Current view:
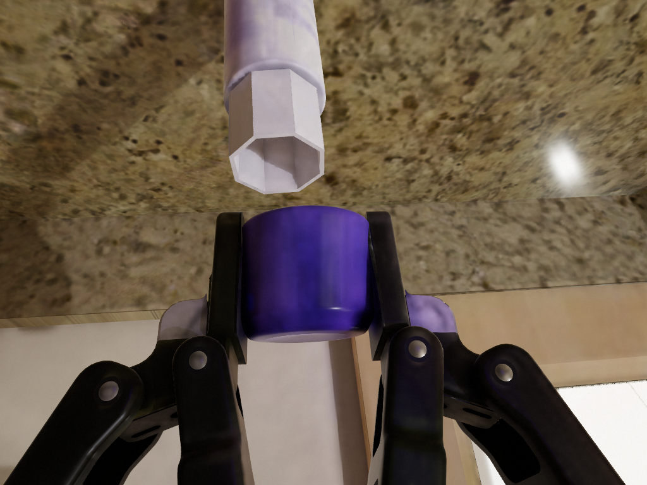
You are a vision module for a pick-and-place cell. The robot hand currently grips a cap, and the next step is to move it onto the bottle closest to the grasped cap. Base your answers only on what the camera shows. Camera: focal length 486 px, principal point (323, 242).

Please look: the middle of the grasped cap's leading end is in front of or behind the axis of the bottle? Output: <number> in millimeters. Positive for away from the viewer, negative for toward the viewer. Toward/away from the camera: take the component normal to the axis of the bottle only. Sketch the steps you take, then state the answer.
Leading end at (305, 226), bottle at (278, 166)
Gap along the axis ≈ 25.8 mm
Pushed straight on, it lands at (299, 155)
Its miss has a component of 8.9 px toward the viewer
Scale that way ≈ 2.06 px/mm
Offset = 8.9 / 2.06 = 4.3 mm
So: -4.3
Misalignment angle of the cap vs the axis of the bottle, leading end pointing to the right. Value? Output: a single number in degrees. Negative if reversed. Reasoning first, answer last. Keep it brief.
Leading end at (305, 226)
30 mm back along its center line: (310, 332)
If it were straight, that would be at (314, 326)
The difference has a component of 4.6 px to the left
At about 3.85 px/mm, that's 4.6 / 3.85 = 1.2 mm
Its tail end leans asin(1.2 / 30) = 2° that way, so its leading end points to the right
So: 2
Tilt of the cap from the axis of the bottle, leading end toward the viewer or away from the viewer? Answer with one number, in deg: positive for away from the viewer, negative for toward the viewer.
-13
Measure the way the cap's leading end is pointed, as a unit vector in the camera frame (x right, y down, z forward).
[-0.05, -0.96, 0.28]
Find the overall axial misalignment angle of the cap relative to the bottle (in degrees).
14°
